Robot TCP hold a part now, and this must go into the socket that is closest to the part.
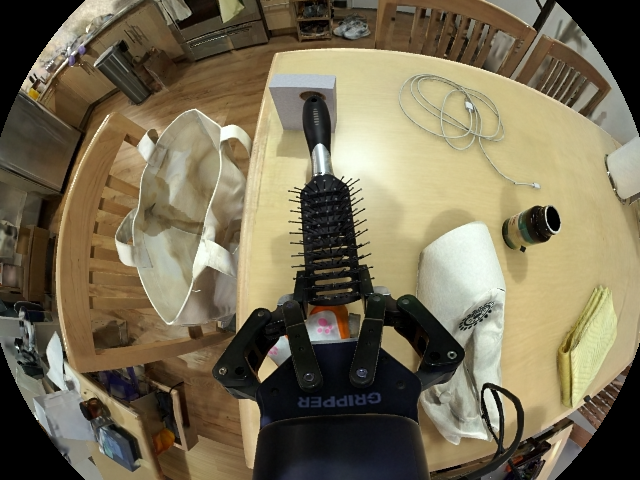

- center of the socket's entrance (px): [312, 96]
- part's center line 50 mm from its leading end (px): [317, 128]
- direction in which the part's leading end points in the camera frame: [-0.11, -0.98, 0.19]
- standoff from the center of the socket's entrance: 3.8 mm
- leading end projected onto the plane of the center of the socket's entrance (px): [314, 94]
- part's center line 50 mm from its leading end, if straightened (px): [304, 128]
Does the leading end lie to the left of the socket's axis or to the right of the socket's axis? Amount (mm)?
right, 1.1 mm
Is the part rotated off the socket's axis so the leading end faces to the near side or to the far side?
far side
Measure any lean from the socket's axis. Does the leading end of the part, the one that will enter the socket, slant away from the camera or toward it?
away
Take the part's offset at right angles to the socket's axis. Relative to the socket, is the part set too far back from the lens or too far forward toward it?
Too far forward toward the lens, 5.1 mm.
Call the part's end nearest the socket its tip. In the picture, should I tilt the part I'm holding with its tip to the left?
No
